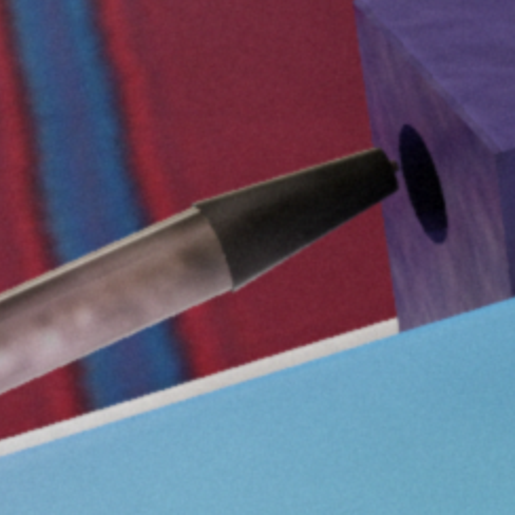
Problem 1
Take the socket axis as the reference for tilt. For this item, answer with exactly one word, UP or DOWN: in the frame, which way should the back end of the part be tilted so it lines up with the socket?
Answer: UP
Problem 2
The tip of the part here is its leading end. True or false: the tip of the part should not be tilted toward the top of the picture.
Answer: True
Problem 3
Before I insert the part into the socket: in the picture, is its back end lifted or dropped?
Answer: Dropped
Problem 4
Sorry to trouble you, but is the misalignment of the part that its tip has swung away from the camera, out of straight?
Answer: No
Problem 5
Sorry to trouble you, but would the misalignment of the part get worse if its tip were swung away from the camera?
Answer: No
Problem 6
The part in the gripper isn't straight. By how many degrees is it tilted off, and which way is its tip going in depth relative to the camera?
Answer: 3°, tip toward the camera
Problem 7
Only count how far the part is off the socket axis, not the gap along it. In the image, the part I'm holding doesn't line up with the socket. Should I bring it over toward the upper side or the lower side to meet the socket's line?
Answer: lower
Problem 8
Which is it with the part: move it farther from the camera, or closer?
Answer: Move it farther from the camera, 3.1 mm.
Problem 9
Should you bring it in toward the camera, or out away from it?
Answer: Out away from it
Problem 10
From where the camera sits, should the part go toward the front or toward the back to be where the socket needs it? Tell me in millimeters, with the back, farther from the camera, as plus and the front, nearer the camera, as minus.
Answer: +3.1 mm
